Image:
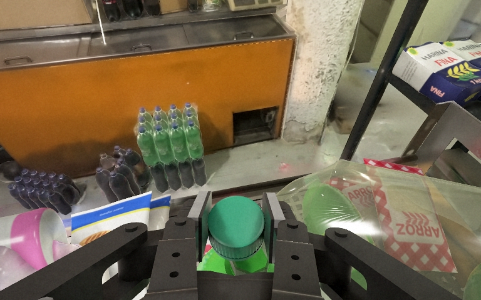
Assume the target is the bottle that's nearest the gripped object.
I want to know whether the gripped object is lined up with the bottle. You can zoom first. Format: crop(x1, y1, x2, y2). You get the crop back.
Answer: crop(190, 170, 320, 300)
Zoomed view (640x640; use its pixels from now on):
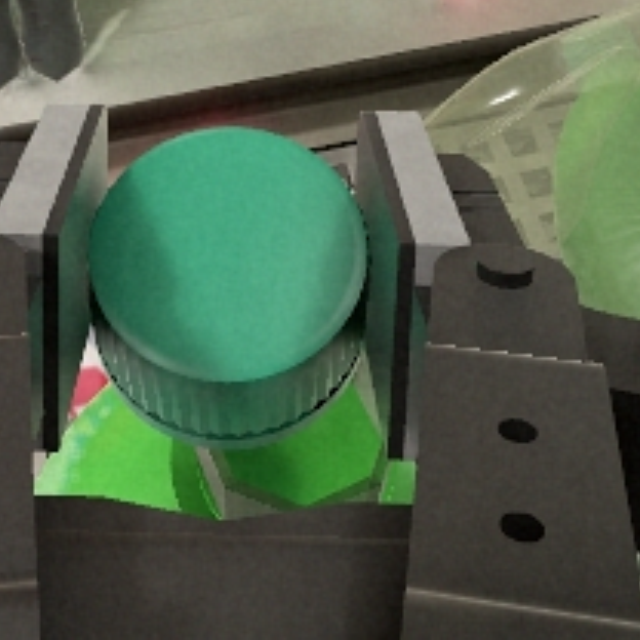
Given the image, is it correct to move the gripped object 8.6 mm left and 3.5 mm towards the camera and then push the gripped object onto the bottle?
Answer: No. That move goes the wrong way. Shift the gripped object 8.6 mm right and 3.5 mm towards the camera. Then push it straight on.
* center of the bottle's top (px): (300, 407)
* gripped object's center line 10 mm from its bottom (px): (229, 270)
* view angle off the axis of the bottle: 23°
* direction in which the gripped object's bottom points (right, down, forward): [0.01, 0.68, 0.73]
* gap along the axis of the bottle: 17.3 mm
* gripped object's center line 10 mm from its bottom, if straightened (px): (229, 268)
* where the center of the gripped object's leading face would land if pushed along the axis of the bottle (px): (231, 377)
